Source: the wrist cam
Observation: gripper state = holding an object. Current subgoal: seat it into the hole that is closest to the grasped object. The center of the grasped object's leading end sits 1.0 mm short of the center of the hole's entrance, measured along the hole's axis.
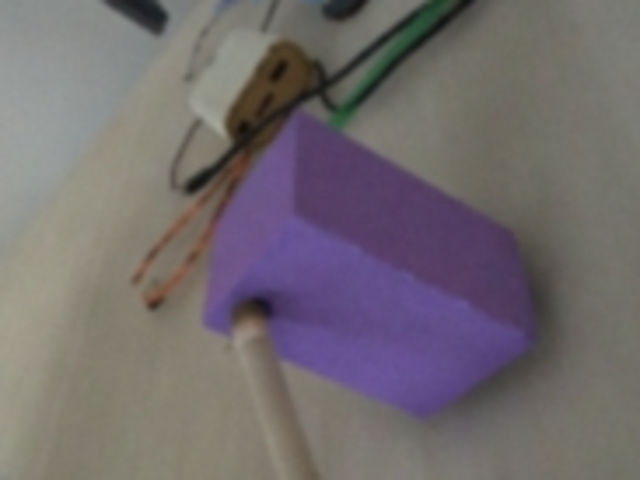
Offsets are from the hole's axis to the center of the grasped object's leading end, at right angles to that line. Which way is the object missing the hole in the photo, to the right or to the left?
It's missing it to the left.

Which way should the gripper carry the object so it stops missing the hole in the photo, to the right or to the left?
It should carry it to the right.

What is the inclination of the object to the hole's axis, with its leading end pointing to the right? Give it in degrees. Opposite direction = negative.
-19.5

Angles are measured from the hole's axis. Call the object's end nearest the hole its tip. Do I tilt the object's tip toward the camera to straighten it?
No.

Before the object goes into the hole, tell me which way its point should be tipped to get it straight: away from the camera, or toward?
Away
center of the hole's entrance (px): (254, 311)
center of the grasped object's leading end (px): (241, 305)
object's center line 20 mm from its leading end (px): (263, 368)
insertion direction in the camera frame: [0.07, -0.79, 0.61]
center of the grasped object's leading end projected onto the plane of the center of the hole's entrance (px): (242, 302)
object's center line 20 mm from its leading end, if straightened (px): (235, 366)
